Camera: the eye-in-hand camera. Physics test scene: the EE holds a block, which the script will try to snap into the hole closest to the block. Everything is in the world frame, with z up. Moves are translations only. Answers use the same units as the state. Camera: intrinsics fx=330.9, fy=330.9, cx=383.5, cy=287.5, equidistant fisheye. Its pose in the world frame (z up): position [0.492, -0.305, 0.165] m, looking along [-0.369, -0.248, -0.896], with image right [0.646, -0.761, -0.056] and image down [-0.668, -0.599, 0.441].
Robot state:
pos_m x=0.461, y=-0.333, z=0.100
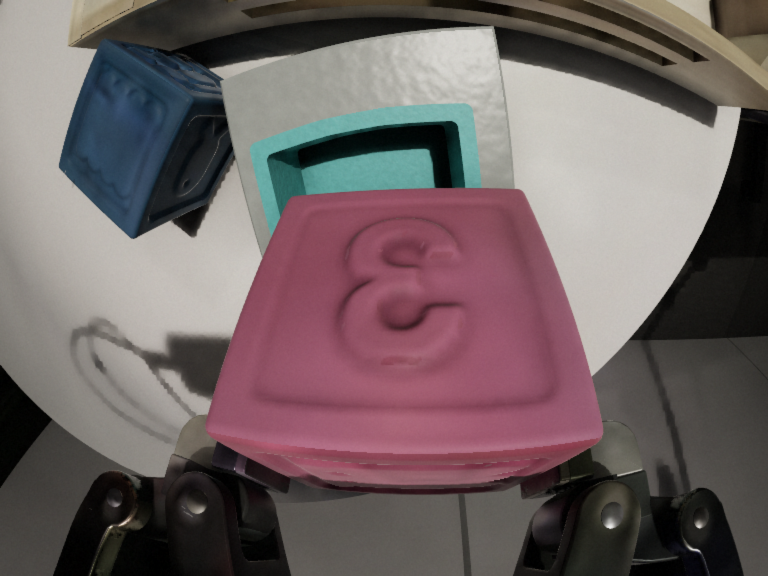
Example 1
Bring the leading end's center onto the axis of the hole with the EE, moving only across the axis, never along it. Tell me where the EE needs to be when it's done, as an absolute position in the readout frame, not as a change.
x=0.460, y=-0.320, z=0.100
